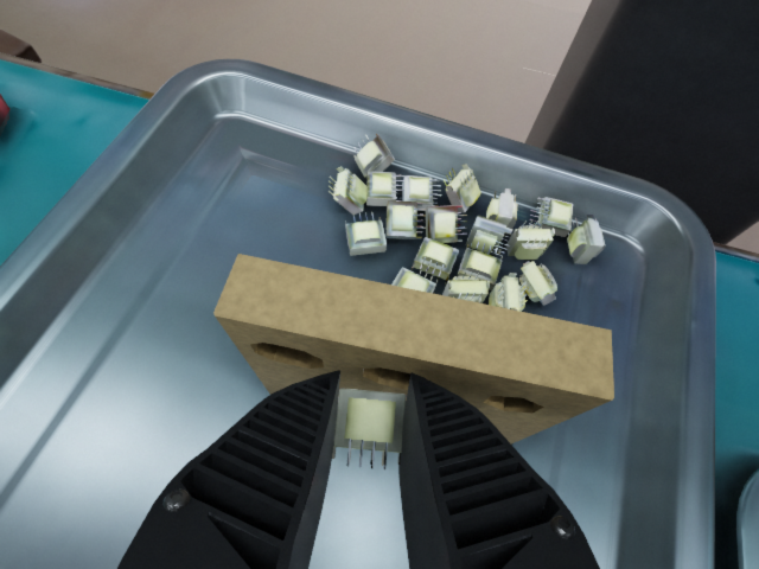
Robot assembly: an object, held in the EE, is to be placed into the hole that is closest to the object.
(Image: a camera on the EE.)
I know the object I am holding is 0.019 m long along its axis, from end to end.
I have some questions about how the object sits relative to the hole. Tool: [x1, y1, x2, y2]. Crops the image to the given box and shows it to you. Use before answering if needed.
[240, 260, 480, 500]
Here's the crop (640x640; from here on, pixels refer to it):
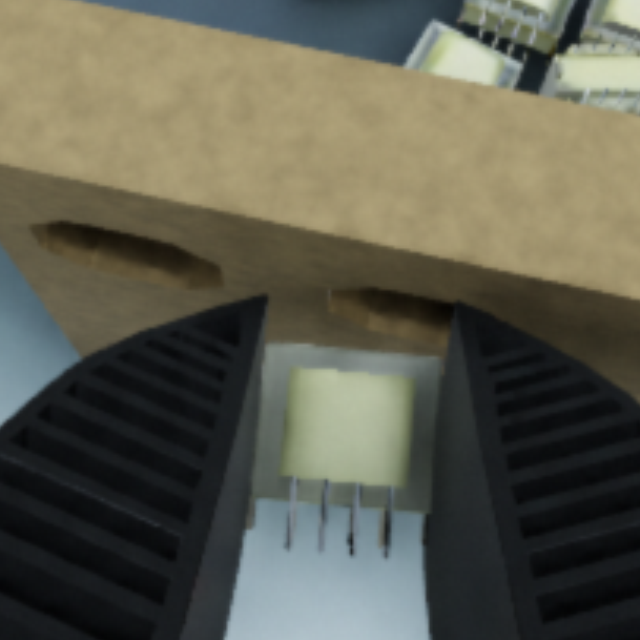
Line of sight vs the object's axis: 87 degrees
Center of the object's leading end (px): x=354, y=350
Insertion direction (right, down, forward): [0.20, -0.87, 0.46]
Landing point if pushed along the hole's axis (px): x=364, y=300

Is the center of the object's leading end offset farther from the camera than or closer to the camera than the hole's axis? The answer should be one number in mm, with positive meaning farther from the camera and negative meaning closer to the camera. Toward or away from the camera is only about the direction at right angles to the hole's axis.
-3.0

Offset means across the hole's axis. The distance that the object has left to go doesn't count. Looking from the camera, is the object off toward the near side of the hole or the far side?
Near side
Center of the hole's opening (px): x=423, y=320

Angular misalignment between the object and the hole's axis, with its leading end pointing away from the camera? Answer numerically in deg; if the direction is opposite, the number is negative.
-11

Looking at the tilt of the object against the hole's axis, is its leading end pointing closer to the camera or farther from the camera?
Closer
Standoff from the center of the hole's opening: 5.3 mm
